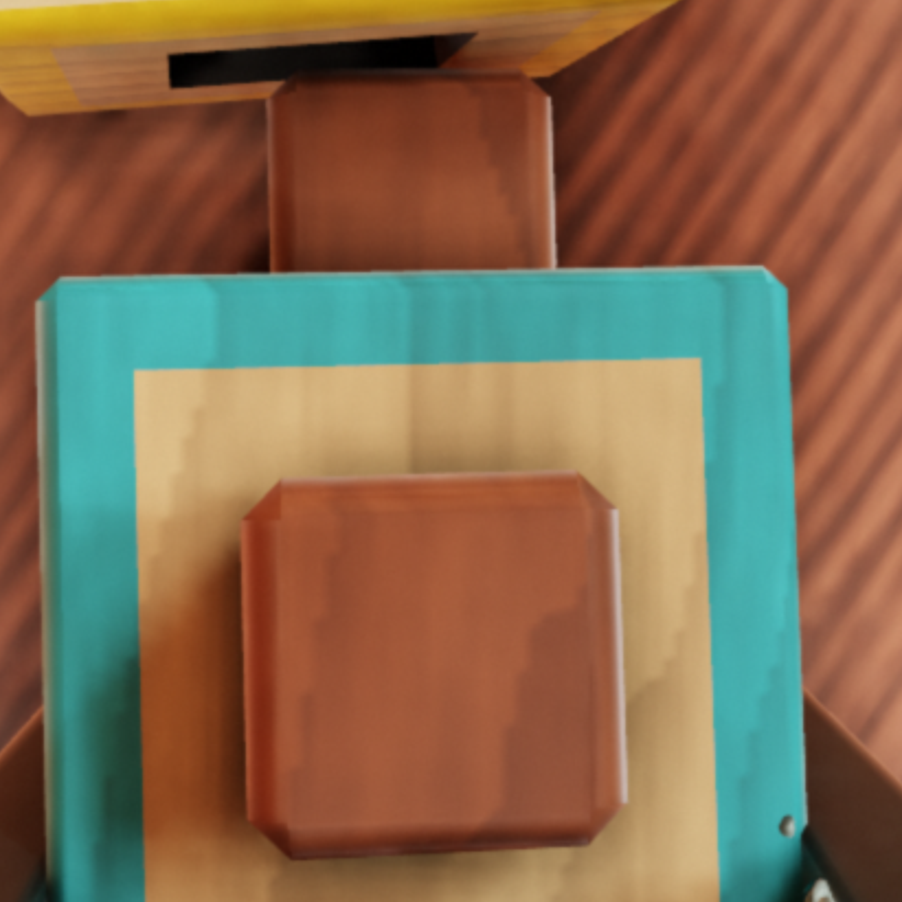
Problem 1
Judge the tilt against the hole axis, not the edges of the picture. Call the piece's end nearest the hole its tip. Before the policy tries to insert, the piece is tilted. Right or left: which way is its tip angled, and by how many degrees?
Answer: Right, 5 degrees
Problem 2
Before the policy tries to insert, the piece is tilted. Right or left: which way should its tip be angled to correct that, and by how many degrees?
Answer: Left, 5 degrees
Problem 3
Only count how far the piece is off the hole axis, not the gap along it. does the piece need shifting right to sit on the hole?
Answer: no
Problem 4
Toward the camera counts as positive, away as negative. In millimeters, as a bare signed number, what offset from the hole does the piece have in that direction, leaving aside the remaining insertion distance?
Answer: -2.8
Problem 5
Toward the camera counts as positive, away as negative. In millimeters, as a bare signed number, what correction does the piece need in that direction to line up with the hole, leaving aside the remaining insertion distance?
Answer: 2.8
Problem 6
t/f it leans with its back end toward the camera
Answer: true
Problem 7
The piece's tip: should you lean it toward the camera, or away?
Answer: toward
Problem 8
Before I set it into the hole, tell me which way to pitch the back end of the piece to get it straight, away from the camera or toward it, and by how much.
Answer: Away from the camera by 9°
